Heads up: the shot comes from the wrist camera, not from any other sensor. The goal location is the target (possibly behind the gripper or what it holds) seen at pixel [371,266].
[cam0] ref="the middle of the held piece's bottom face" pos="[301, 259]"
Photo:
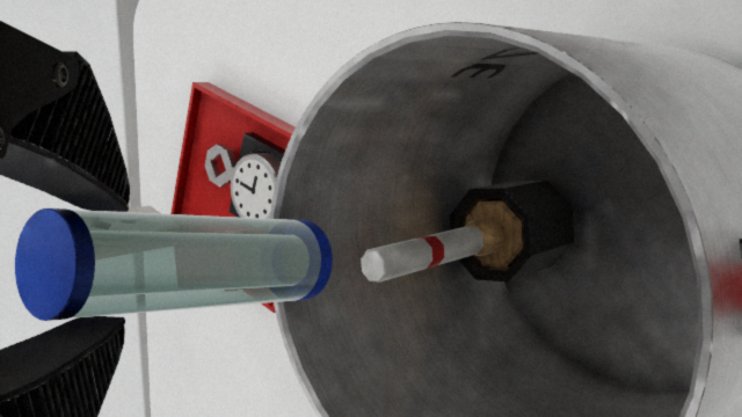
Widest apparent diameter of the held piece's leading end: 81 px
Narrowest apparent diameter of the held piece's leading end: 60 px
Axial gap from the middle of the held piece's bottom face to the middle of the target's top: 0.029 m
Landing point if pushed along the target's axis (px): [357, 247]

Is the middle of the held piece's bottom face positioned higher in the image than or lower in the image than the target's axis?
Higher

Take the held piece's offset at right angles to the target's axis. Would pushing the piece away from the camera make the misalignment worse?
Yes

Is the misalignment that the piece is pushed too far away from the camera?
Yes

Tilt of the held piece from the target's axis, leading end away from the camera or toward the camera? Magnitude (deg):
Away, 6 degrees

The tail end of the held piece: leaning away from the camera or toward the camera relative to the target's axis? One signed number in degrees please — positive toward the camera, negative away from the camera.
6

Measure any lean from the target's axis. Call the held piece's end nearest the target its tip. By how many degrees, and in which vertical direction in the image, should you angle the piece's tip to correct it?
8° up
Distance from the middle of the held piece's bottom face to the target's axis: 0.010 m
